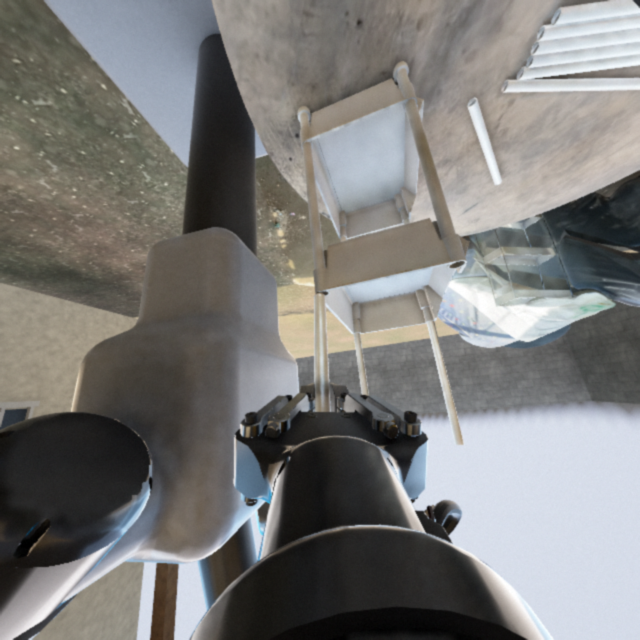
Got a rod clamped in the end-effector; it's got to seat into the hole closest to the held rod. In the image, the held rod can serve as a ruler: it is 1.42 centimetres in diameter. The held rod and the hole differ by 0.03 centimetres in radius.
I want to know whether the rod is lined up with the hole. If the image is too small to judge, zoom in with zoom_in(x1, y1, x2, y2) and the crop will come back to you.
zoom_in(260, 280, 360, 380)
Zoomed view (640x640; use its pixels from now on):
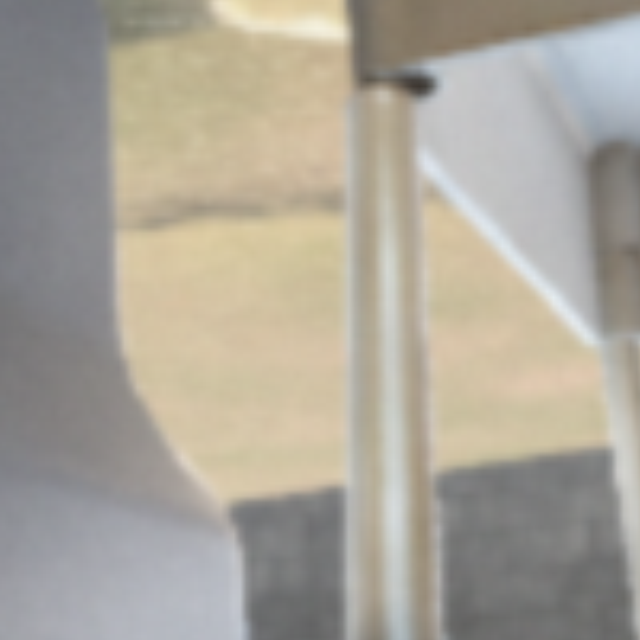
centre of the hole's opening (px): (400, 88)
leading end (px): (381, 107)
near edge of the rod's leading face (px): (379, 82)
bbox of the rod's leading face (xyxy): [344, 82, 418, 131]
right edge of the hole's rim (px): (439, 84)
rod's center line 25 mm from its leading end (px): (384, 207)
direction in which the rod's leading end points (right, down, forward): [-0.02, -0.80, 0.60]
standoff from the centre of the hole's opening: 3.8 mm
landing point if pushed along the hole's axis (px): (379, 89)
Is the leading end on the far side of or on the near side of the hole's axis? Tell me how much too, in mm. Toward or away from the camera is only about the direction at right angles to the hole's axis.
Unclear from this view: probably between 12.0 mm to the near side and 2.0 mm to the far side. I'd look again from closer, or from another side.
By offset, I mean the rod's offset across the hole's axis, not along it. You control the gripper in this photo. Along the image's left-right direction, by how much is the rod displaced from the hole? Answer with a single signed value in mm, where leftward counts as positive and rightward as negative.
+4.1 mm
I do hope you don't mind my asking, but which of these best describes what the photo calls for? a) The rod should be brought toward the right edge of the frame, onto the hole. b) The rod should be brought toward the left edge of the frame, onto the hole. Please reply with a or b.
a
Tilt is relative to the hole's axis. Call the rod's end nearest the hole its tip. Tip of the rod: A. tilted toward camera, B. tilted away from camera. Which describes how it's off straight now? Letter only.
B
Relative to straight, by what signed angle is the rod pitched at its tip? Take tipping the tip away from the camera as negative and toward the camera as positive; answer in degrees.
-20°
